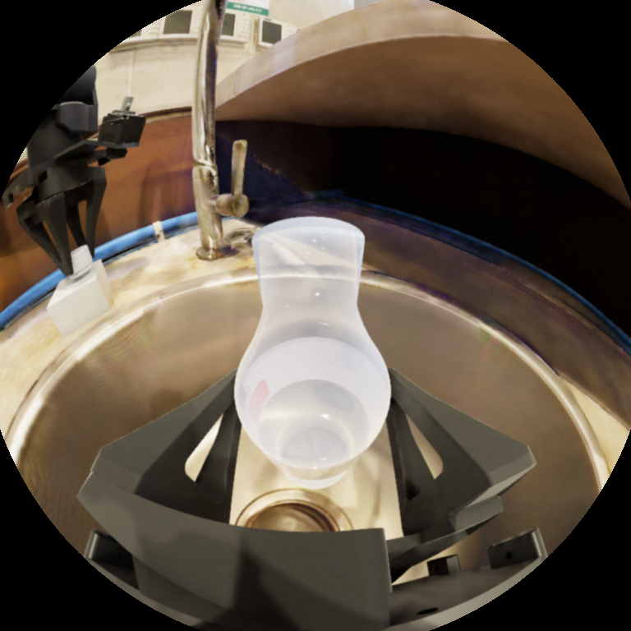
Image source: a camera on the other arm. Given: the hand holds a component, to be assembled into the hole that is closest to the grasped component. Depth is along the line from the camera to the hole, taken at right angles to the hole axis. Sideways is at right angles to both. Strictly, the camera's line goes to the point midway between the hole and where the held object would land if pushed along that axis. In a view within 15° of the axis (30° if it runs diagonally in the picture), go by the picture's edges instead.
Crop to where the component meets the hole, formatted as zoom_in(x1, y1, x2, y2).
zoom_in(20, 230, 120, 330)
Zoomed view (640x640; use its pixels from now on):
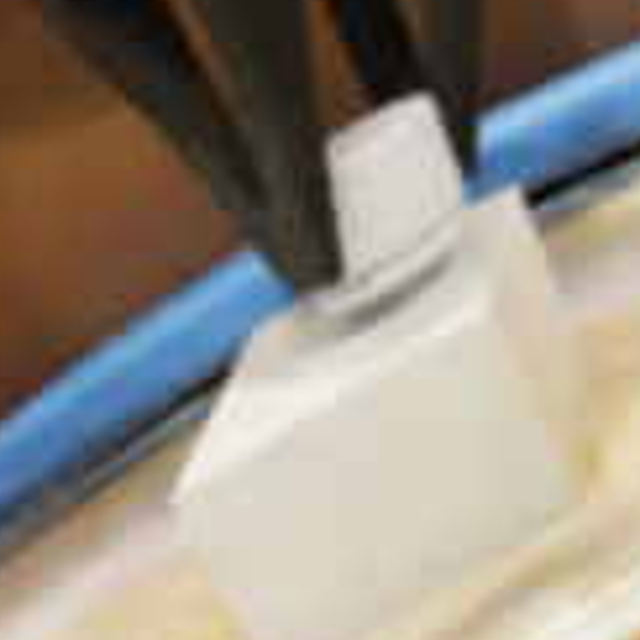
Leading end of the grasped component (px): (396, 262)
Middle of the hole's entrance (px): (380, 291)
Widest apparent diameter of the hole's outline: 208 px
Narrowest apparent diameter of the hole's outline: 46 px
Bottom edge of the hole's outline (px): (293, 349)
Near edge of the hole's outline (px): (389, 315)
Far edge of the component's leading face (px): (389, 245)
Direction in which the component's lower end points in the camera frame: [-0.01, 0.78, 0.63]
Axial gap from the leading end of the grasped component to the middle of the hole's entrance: 2 mm
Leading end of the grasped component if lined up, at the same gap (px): (374, 278)
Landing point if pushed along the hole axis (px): (402, 276)

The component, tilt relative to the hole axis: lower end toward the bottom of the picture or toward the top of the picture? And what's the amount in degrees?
0.7° up
